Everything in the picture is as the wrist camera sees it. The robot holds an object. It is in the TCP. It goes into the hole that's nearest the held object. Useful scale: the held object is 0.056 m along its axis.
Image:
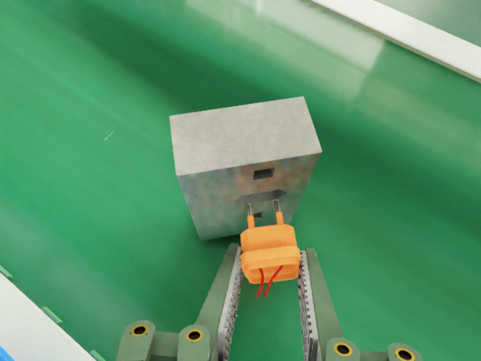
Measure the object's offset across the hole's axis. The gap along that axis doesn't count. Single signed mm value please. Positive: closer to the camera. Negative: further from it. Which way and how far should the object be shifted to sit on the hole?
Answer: 4
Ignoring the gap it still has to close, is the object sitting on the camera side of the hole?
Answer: No
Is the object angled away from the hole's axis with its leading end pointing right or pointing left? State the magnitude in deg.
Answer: right, 5°
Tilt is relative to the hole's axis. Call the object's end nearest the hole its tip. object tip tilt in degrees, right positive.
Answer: 5
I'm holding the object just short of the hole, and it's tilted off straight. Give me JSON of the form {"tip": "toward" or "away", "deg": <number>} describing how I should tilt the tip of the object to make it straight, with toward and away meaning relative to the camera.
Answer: {"tip": "toward", "deg": 9}
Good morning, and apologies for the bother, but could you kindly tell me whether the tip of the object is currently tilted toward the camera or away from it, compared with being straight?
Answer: Away
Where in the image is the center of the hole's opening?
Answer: [259, 197]
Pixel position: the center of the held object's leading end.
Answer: [262, 202]
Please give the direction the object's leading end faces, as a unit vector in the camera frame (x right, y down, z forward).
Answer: [-0.08, -0.83, 0.55]
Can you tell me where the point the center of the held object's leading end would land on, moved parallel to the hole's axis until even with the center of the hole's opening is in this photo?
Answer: [262, 199]
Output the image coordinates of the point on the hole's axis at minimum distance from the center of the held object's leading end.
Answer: [260, 200]
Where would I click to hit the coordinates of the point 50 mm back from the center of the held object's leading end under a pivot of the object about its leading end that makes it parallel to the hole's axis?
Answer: [281, 282]
